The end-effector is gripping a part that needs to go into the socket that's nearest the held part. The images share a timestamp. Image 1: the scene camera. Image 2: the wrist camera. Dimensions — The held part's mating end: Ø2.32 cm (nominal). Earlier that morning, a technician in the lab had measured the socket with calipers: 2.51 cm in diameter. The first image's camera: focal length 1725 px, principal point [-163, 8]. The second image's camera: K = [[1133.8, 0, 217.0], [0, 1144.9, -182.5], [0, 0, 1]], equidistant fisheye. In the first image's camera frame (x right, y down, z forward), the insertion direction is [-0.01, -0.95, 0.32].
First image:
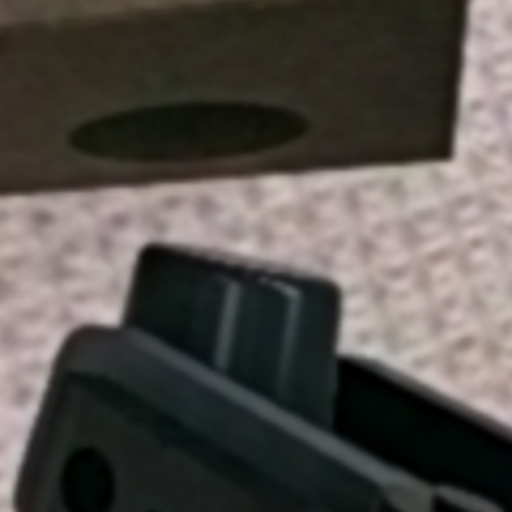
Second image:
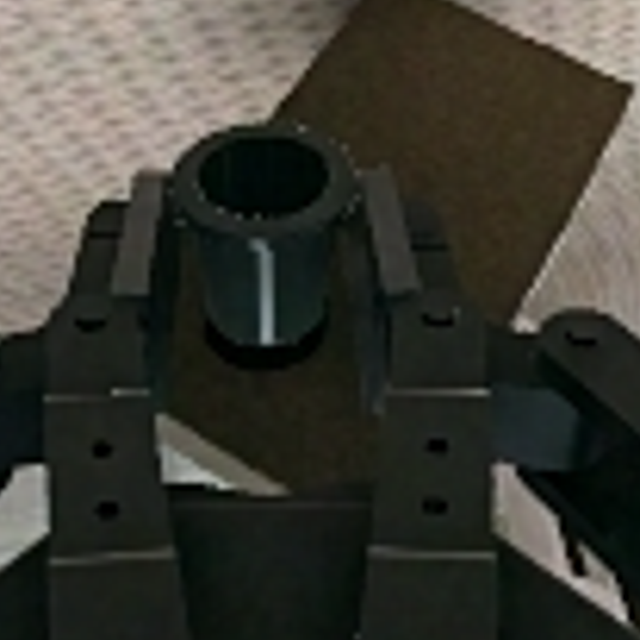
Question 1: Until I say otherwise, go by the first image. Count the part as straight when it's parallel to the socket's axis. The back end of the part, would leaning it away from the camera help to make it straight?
No

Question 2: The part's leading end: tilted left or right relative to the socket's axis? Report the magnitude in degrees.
right, 15°

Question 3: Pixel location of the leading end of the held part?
[241, 259]

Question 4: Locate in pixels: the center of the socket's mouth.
[187, 134]

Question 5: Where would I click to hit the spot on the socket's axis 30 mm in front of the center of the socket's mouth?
[210, 426]

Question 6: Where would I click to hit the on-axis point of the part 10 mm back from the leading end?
[223, 358]

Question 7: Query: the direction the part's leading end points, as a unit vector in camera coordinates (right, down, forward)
[0.19, -0.98, 0.03]

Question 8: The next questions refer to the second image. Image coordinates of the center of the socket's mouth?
[264, 310]

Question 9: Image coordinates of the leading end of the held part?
[266, 308]

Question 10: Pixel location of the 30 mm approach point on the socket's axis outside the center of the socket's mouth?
[265, 237]

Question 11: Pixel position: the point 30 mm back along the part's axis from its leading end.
[263, 176]

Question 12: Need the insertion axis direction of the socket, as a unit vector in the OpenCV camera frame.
[0.03, 0.75, 0.66]

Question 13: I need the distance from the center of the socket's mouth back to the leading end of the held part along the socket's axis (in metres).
0.0142 m

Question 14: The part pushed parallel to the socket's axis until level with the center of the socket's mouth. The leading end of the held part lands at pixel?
[265, 338]

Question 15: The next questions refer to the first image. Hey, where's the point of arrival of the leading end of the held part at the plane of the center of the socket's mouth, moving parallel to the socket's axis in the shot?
[229, 122]

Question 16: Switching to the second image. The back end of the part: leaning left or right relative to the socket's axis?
left

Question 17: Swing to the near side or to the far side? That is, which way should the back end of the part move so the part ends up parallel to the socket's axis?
near side

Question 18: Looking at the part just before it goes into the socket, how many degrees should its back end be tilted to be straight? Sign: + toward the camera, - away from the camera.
+20°

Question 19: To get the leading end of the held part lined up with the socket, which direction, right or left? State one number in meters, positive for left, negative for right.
0.0004

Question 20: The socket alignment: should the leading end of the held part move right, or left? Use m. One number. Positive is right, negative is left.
-0.0004
